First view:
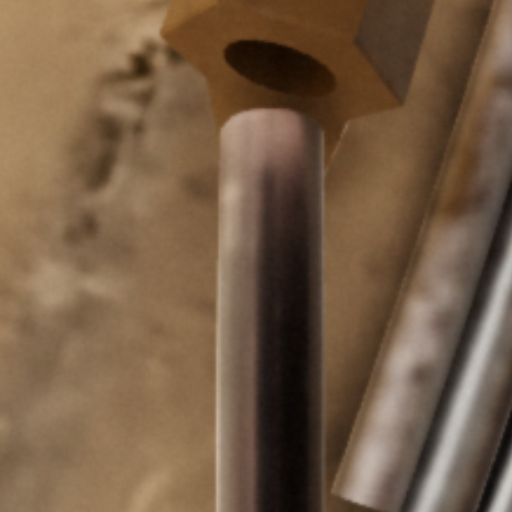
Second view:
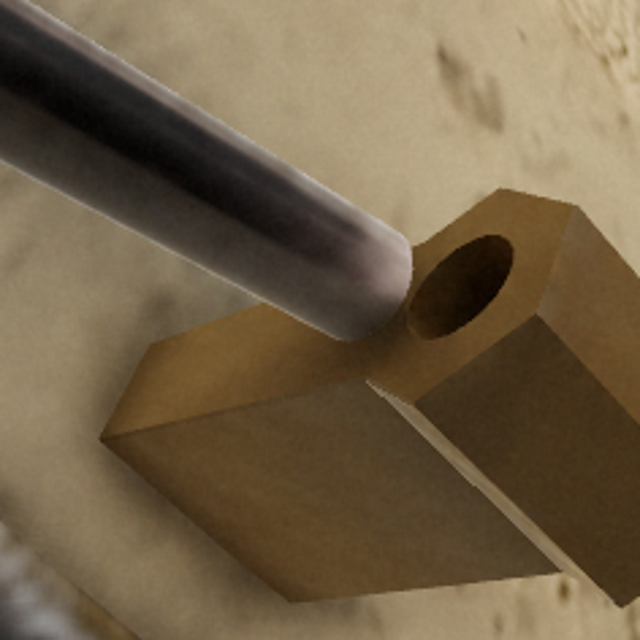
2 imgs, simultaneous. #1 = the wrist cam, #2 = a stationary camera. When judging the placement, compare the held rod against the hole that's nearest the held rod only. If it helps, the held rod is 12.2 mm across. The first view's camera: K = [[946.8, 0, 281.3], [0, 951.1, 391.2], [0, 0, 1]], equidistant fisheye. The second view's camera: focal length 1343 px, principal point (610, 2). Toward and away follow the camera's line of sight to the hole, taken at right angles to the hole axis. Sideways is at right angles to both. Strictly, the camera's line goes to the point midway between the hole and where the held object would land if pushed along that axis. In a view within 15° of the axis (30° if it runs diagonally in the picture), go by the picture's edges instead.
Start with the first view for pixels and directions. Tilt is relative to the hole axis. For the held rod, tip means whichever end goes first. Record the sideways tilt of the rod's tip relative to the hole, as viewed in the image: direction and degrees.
Left, 17°
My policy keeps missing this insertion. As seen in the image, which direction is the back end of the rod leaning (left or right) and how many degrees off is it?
Right, 17 degrees
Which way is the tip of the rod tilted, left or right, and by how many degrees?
Left, 17 degrees
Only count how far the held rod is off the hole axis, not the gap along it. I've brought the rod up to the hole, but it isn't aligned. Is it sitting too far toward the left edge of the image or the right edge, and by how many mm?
The right edge, 1.1 mm
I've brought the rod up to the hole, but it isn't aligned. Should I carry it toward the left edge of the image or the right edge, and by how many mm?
The left edge, 1.1 mm
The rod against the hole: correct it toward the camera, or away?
toward the camera
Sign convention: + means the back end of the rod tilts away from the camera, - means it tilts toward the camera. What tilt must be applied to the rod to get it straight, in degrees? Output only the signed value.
+3
